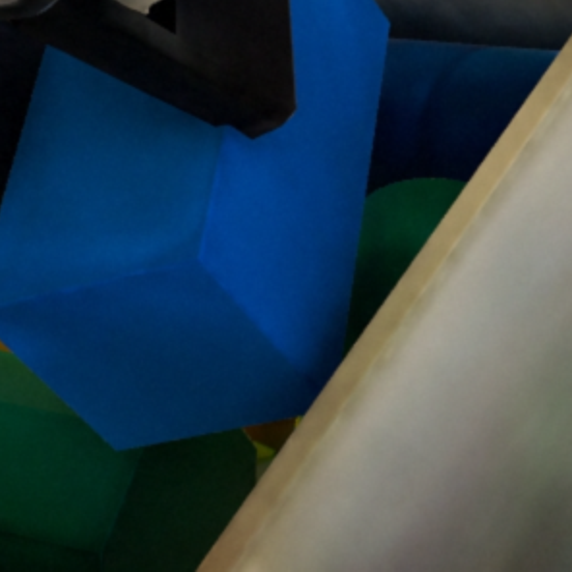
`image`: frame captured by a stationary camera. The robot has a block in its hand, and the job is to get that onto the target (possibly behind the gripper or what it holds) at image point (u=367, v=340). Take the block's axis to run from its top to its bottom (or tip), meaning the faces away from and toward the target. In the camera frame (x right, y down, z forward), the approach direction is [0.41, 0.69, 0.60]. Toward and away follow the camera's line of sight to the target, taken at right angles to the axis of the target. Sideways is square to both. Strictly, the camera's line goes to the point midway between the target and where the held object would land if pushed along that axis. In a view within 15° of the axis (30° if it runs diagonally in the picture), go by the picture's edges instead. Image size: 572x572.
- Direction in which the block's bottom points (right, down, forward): [0.45, 0.59, 0.67]
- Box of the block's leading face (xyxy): [115, 22, 391, 453]
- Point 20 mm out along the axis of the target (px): x=298, y=230
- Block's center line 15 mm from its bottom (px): x=196, y=152

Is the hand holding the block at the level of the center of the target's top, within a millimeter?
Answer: No

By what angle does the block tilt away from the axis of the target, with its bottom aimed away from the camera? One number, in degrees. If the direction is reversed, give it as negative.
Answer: 5

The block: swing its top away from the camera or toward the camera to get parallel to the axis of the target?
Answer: Away

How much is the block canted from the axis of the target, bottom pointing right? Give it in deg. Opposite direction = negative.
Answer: 5

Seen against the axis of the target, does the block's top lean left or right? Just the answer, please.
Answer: Left

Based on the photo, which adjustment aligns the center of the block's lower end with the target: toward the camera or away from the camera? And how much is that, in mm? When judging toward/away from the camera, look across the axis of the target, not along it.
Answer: Toward, 4.0 mm

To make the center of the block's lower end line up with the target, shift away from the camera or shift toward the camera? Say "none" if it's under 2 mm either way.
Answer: Toward
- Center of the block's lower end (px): x=260, y=227
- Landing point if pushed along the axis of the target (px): x=332, y=339
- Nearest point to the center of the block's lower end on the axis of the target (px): x=296, y=227
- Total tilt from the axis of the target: 8°
